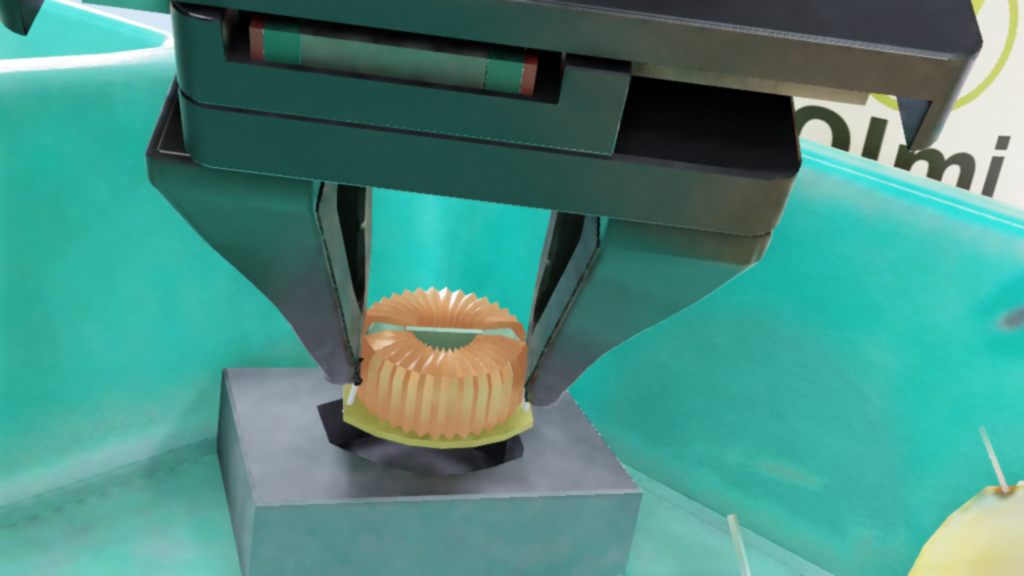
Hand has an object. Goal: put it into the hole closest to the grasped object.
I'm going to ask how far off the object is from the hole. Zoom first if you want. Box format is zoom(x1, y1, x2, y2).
zoom(190, 126, 640, 576)
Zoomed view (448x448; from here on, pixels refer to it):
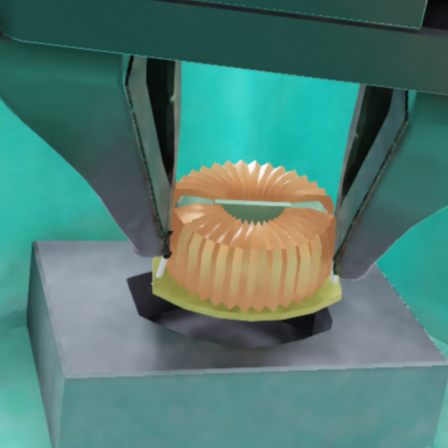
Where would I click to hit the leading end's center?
[242, 274]
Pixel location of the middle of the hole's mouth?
[233, 301]
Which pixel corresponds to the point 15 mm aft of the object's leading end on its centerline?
[250, 203]
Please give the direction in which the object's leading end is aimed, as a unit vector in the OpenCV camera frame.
[-0.12, 0.86, 0.50]
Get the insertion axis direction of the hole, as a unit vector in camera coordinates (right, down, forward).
[-0.15, 0.92, 0.36]
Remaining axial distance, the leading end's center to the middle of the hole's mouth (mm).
4 mm
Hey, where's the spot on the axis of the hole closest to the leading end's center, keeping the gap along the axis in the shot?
[236, 279]
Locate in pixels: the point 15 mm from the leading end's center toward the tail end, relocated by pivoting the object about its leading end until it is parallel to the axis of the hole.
[254, 197]
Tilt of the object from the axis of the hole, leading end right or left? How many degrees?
Right, 2°
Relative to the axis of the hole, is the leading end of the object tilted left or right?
Right
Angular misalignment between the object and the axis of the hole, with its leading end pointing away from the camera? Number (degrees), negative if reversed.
+9
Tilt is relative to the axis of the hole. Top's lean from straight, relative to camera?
9° toward the camera.
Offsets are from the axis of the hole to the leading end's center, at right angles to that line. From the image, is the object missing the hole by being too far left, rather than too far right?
No
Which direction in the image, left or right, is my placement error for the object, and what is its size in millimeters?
Right, 1 mm
